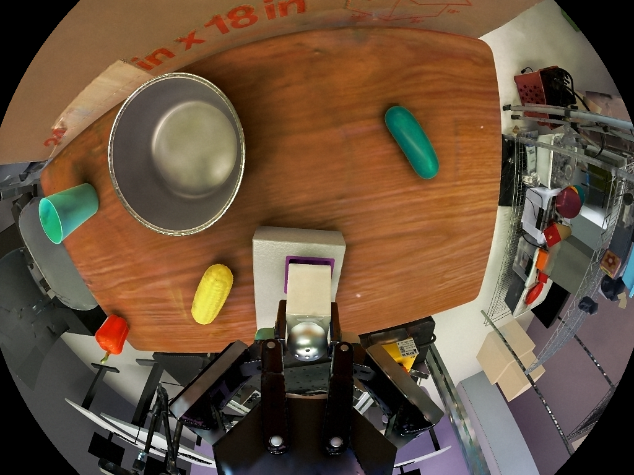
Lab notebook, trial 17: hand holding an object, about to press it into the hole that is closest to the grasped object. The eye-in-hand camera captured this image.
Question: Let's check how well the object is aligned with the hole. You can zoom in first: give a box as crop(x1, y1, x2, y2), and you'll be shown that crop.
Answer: crop(200, 220, 370, 390)
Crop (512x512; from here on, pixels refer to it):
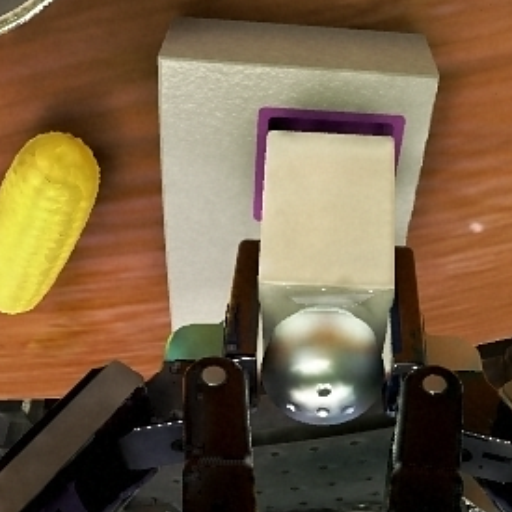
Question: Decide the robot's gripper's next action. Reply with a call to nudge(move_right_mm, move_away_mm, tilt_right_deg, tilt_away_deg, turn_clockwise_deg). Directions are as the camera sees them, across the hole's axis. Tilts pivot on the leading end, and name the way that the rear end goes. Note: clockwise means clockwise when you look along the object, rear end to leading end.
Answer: nudge(-0.3, 2.2, 3, 2, 3)
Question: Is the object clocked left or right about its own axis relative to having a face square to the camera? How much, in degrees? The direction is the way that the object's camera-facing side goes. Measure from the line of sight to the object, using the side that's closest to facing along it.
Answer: right, 1.4 degrees
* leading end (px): (328, 183)
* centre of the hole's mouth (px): (326, 171)
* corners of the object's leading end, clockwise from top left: (267, 128), (394, 135), (383, 232), (267, 226)
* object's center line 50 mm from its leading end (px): (324, 310)
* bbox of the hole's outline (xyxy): [263, 116, 394, 219]
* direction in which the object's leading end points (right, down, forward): [-0.01, -0.43, 0.90]
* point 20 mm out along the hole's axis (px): (329, 214)
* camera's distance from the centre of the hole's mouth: 20.8 cm
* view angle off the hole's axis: 36.6 degrees
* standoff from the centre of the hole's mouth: 8.9 mm
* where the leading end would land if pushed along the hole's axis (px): (326, 165)
